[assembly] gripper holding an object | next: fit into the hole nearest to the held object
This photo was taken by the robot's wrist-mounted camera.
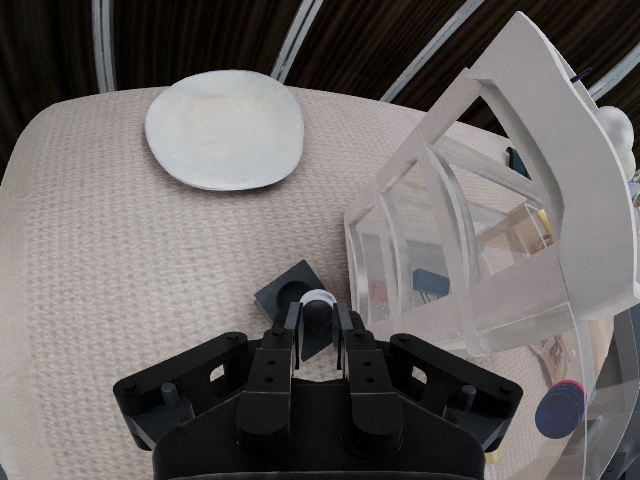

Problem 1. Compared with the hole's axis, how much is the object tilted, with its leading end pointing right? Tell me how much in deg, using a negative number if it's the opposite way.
0

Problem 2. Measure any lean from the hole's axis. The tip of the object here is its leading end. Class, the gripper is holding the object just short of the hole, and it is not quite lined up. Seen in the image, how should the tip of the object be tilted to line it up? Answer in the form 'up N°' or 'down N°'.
down 20°

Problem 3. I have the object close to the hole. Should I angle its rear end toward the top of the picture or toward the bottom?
Top

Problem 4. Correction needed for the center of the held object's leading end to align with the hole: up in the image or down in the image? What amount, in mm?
up, 2 mm

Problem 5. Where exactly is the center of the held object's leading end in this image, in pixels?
(318, 306)

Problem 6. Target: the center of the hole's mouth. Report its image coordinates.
(296, 301)

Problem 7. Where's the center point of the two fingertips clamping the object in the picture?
(318, 323)

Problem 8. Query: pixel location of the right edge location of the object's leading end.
(337, 306)

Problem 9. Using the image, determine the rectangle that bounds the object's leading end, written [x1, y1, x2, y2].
[298, 288, 337, 322]

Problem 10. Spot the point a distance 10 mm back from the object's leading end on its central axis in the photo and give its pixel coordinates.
(318, 314)

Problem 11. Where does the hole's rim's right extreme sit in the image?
(316, 301)

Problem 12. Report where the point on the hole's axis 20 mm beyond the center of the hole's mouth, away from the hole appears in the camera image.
(293, 304)

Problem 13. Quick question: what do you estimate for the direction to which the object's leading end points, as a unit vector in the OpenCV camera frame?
[-0.01, -0.23, 0.97]

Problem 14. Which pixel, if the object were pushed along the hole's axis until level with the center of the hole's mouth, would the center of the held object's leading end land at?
(317, 304)

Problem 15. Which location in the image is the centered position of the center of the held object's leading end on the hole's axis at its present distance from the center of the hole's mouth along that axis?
(295, 302)
